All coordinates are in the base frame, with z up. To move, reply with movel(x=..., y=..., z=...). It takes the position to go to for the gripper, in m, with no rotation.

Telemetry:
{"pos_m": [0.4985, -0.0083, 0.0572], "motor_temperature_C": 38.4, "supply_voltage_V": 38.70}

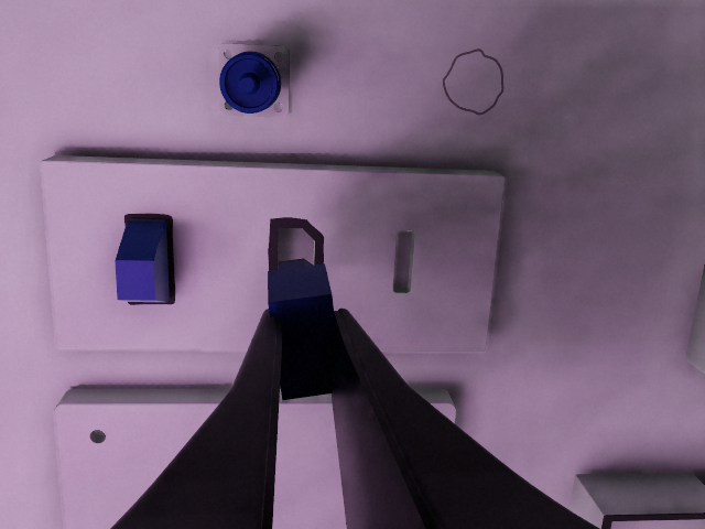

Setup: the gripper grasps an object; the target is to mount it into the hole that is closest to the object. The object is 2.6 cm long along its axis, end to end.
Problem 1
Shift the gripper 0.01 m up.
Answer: movel(x=0.4985, y=-0.0083, z=0.0672)
